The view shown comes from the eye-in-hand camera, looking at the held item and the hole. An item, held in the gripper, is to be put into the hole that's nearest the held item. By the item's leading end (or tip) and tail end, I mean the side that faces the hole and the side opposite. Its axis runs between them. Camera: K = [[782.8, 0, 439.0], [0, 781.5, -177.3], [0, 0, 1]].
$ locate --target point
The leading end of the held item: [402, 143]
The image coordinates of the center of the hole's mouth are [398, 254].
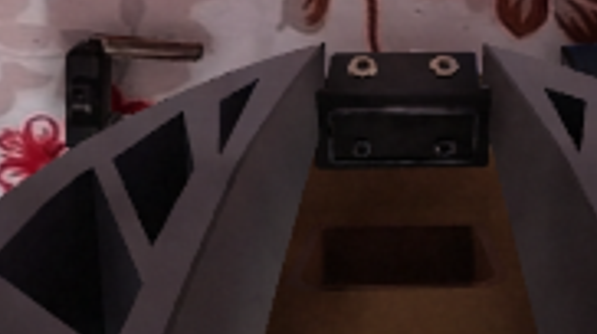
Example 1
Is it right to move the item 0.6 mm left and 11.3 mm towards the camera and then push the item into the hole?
Not yet. Tilt the item's tail end 16 degrees away from the camera, pivoting on its leading end. Then make that move, and slide it straight in.
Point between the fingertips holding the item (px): [402, 114]
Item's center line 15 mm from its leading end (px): [403, 71]
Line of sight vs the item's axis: 41 degrees
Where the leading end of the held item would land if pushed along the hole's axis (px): [402, 202]
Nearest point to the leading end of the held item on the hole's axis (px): [398, 191]
